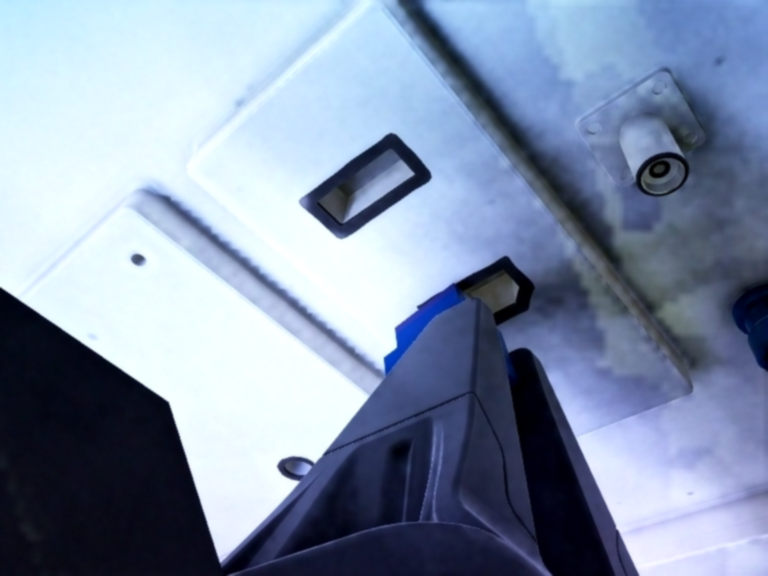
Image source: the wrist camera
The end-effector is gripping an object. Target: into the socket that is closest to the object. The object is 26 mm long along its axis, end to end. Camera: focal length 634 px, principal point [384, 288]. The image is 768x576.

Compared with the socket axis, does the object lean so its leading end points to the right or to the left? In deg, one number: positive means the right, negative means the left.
-9

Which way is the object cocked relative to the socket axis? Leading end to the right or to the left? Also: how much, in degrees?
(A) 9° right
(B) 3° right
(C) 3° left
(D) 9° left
D

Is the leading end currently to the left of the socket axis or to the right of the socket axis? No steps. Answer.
left

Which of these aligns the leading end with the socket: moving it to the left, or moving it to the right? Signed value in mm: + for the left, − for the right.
-9.7

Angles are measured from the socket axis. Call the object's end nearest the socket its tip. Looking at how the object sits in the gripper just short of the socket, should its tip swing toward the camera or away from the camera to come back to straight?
Its tip should swing 8° toward the camera.

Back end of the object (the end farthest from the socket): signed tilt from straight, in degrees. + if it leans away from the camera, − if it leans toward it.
-8°

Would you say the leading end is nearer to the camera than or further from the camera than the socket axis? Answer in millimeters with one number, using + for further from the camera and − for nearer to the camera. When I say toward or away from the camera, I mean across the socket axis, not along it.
0.9

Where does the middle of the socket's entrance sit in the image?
[480, 303]

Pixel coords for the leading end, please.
[435, 316]

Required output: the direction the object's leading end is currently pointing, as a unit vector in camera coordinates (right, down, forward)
[-0.06, -0.54, 0.84]

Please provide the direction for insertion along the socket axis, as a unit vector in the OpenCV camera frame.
[0.08, -0.66, 0.75]

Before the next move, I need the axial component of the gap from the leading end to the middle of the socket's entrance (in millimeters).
3.1 mm

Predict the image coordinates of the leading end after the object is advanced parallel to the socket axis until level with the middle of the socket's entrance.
[435, 306]
